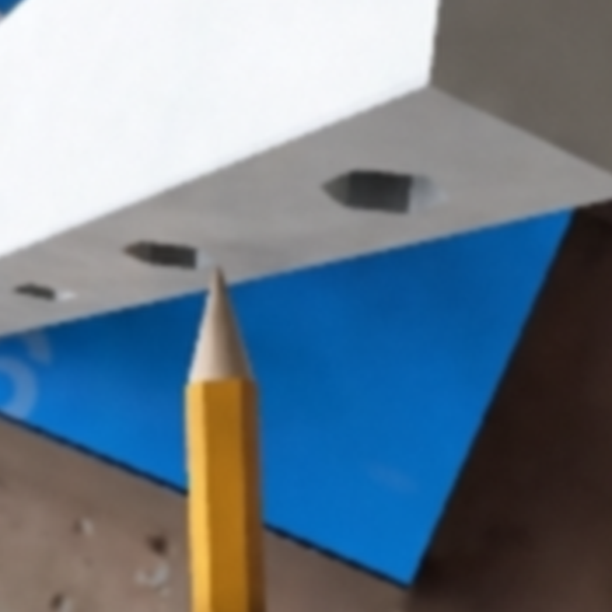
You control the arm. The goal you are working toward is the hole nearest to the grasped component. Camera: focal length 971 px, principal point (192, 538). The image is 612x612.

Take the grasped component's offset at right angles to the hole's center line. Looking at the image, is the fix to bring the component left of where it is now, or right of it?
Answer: The fix is to bring it left.
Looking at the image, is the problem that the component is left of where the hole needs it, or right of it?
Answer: It's right of it.
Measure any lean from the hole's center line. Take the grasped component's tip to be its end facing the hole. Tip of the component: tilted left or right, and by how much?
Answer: Left by 8°
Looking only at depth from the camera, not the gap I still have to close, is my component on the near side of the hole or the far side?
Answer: It's on the near side.
